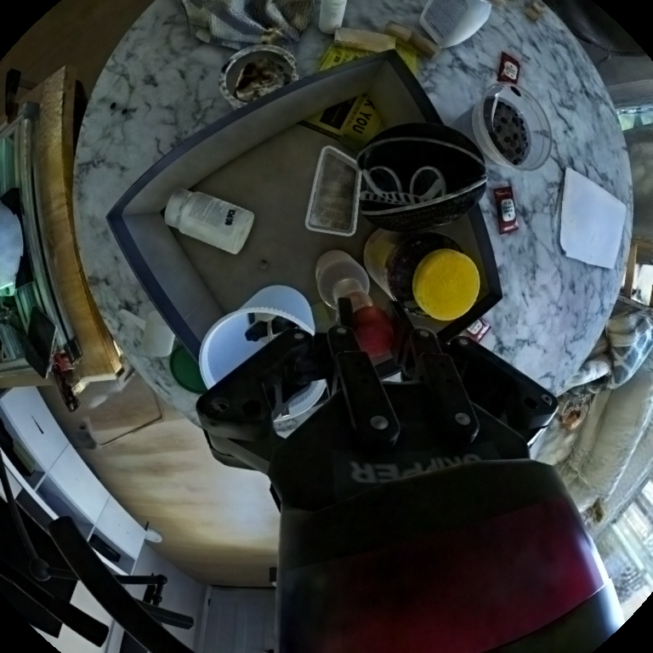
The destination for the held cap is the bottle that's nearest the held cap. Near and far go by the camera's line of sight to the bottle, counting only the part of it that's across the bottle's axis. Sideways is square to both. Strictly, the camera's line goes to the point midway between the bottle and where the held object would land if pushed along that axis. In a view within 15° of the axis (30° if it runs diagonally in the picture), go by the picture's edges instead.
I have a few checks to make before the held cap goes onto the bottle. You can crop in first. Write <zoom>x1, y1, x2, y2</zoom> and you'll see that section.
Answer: <zoom>320, 250, 420, 350</zoom>
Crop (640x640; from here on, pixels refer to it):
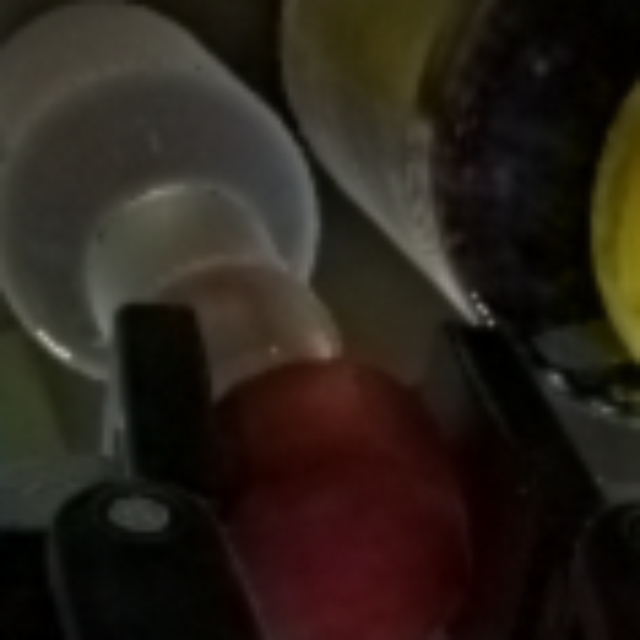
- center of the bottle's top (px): (261, 430)
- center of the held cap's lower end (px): (311, 475)
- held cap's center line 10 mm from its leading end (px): (326, 543)
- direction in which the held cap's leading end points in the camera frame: [-0.02, -0.58, 0.81]
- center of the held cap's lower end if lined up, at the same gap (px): (318, 543)
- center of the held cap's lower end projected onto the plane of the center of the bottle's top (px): (253, 370)
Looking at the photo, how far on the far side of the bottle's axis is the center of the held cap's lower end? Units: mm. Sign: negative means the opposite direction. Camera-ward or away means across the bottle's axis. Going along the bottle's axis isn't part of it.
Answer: -6
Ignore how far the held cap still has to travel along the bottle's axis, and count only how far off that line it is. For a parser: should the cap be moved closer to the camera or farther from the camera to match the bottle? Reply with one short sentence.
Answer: It should be moved farther from the camera.
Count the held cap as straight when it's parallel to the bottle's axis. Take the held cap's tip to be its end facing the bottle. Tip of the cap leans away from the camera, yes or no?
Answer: No
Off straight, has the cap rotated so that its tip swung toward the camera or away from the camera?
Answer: Toward the camera
